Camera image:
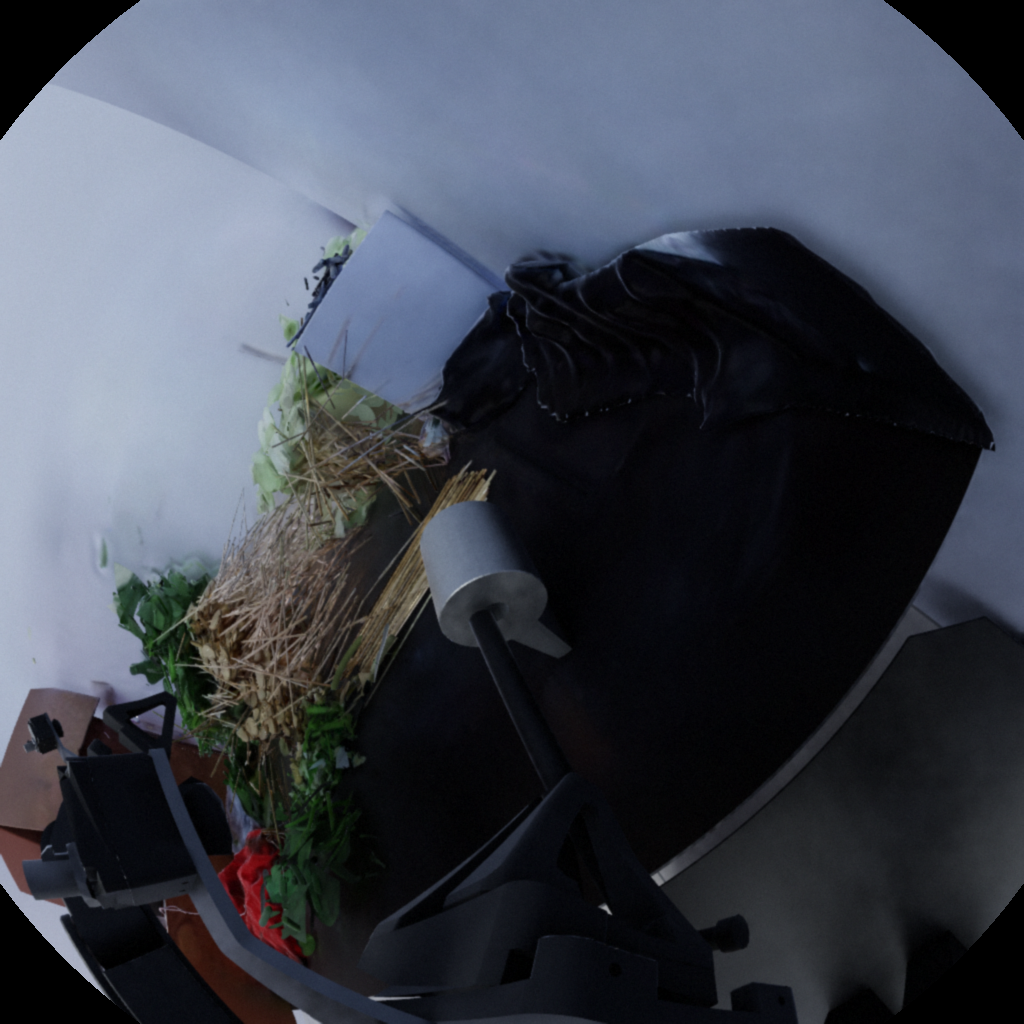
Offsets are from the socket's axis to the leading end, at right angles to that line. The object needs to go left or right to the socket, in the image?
Right

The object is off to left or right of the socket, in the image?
Left

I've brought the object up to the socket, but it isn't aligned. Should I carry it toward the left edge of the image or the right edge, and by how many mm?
The right edge, 7.6 mm

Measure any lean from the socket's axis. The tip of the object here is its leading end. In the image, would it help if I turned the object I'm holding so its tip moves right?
Yes

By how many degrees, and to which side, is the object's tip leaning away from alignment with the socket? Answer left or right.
4 degrees, left

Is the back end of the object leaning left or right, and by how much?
Right, 4°

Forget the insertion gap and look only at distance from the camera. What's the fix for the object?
Move it away from the camera.

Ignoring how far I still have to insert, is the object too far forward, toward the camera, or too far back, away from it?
It's too far forward.

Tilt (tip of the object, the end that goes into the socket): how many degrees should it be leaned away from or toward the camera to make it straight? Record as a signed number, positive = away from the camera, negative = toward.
-3°

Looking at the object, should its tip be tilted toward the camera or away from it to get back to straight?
toward
